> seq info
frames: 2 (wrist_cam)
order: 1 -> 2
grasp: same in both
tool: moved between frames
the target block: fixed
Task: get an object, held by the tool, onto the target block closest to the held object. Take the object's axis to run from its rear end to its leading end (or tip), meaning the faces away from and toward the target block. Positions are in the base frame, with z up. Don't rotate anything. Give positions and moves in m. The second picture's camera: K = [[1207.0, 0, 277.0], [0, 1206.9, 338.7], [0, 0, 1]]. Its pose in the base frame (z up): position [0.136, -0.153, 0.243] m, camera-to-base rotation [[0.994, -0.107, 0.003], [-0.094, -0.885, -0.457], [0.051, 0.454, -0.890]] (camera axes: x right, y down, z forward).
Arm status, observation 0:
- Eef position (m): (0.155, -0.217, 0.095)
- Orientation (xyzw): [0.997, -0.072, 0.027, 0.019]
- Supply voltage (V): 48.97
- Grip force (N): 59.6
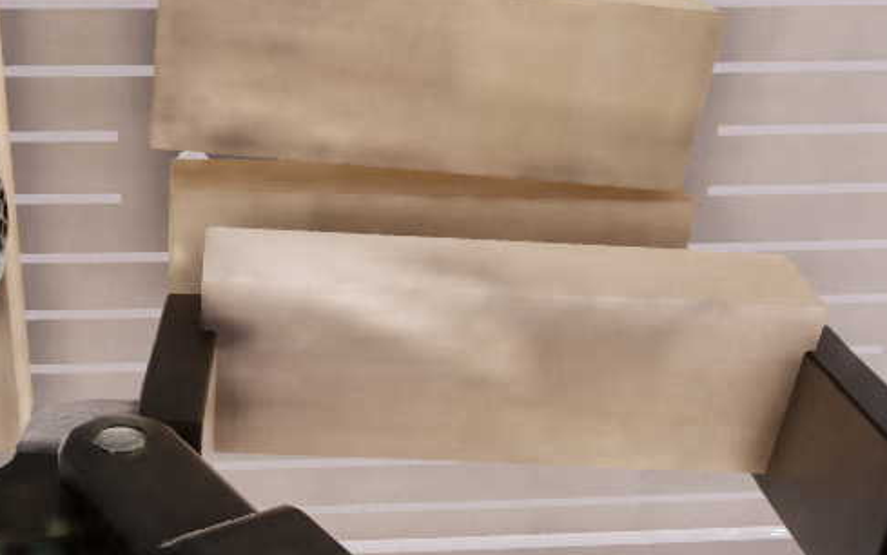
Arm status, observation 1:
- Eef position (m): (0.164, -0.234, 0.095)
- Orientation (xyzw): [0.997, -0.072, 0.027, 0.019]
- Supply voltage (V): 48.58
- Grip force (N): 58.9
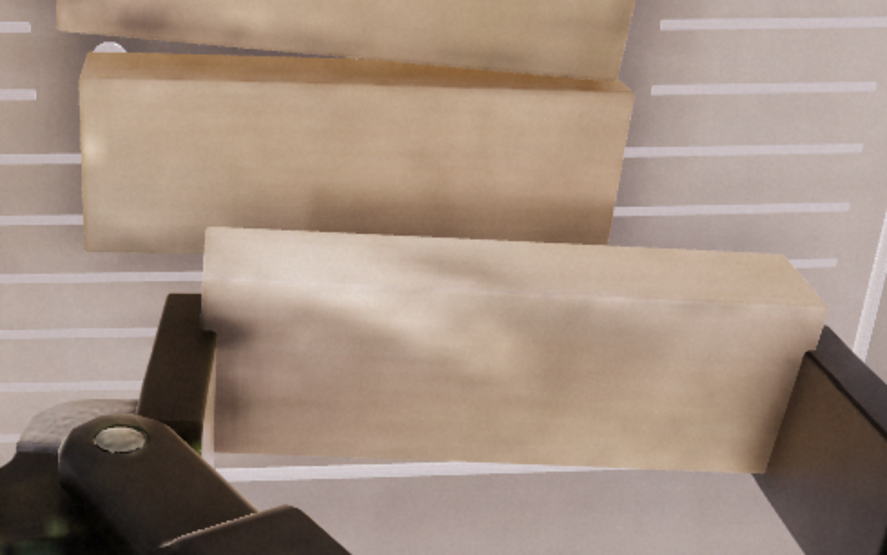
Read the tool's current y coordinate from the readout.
-0.234
